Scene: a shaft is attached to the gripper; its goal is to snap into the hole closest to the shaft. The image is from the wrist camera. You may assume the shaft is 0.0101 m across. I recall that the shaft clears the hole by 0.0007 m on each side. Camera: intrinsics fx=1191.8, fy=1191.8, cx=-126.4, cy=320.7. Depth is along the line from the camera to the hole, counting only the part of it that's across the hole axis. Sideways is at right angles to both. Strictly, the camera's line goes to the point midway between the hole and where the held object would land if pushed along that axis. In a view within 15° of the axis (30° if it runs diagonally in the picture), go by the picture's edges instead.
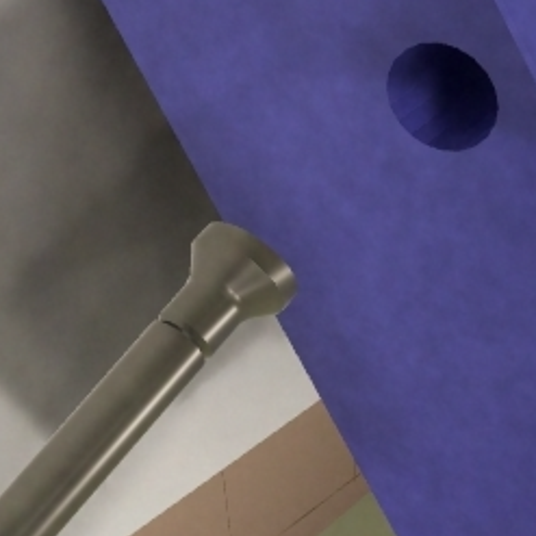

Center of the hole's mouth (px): (440, 97)
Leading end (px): (253, 256)
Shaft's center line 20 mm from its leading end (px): (114, 416)
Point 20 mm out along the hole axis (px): (310, 194)
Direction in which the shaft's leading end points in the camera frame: [0.67, -0.72, 0.16]
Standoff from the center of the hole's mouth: 25.3 mm
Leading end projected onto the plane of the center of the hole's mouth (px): (416, 133)
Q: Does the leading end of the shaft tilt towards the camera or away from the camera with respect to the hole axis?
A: Towards
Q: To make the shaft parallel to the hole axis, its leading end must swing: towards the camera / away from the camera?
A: Away
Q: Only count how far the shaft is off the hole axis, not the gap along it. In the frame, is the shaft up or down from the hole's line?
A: It's down from the line in the frame.
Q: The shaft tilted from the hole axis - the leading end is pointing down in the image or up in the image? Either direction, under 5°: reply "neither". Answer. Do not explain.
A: Up
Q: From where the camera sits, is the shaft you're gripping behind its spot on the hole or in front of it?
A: Behind
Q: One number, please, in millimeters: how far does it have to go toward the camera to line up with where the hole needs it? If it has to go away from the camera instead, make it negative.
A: +5.0 mm
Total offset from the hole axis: 5.2 mm
